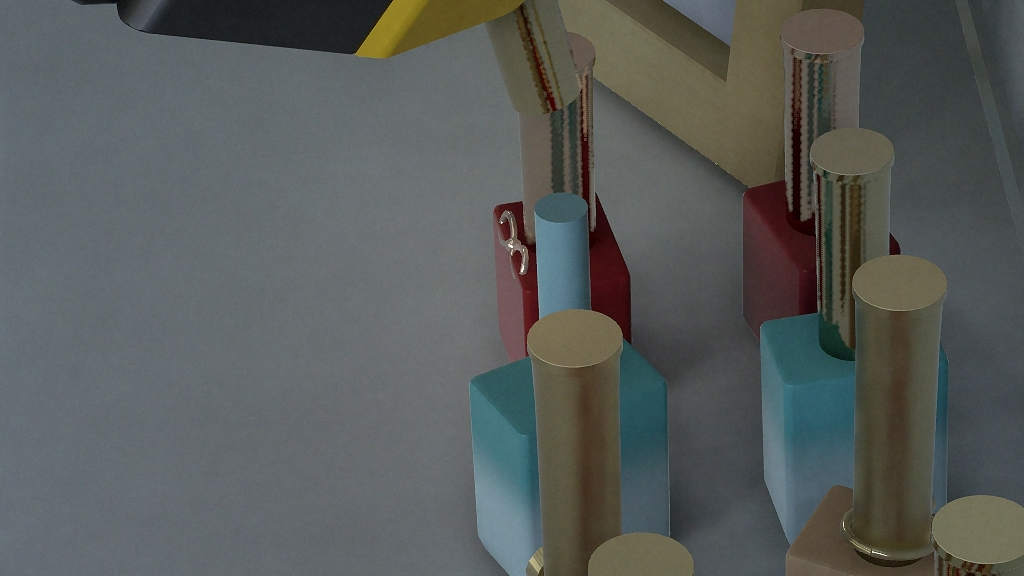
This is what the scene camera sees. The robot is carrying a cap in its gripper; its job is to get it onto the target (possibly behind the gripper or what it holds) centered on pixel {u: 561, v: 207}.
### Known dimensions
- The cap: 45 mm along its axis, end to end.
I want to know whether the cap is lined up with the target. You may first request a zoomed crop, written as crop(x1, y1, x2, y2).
crop(320, 0, 730, 410)
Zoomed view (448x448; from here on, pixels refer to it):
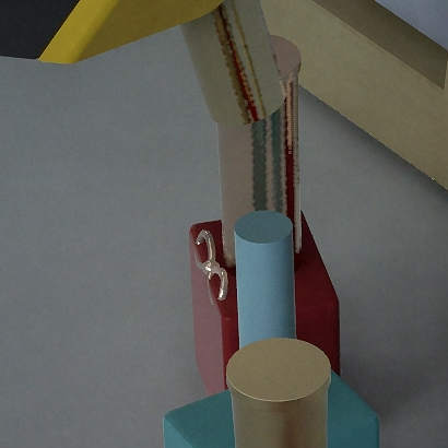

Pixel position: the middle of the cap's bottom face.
[246, 101]

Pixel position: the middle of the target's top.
[263, 226]

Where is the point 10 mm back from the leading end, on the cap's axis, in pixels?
[230, 48]

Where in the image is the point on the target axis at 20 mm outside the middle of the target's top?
[259, 121]

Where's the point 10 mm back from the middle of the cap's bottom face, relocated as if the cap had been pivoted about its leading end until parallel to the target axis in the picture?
[244, 46]

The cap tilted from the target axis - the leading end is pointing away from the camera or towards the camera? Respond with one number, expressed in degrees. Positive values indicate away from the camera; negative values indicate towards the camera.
1.1

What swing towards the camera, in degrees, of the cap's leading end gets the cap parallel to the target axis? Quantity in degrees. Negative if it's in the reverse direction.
1.1

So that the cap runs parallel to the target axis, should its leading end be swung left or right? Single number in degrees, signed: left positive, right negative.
12.7

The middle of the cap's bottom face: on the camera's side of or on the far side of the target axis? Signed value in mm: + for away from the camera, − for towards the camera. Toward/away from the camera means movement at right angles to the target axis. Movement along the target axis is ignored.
-5.2

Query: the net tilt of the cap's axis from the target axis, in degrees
12.7
